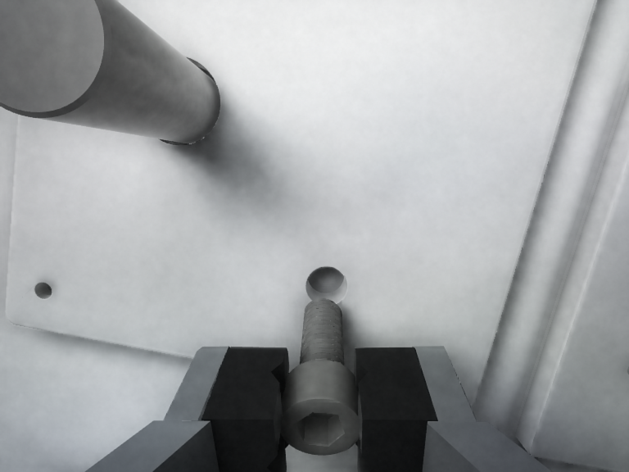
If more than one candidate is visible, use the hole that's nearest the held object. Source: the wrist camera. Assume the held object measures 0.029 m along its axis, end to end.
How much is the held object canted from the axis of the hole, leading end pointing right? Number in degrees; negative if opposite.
+2.5
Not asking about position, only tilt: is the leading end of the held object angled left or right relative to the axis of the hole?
Right
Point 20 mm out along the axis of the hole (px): (329, 322)
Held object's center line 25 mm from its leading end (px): (320, 409)
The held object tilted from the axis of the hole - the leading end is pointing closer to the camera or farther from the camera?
Closer
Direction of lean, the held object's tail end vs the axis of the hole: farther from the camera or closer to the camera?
Farther
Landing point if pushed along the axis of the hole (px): (323, 308)
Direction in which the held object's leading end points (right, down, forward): [0.04, -0.44, 0.90]
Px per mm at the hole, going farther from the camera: 4.4
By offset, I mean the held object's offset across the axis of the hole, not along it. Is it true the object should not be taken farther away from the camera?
Yes
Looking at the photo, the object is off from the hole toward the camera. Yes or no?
No
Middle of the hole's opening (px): (326, 286)
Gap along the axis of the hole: 2.5 mm
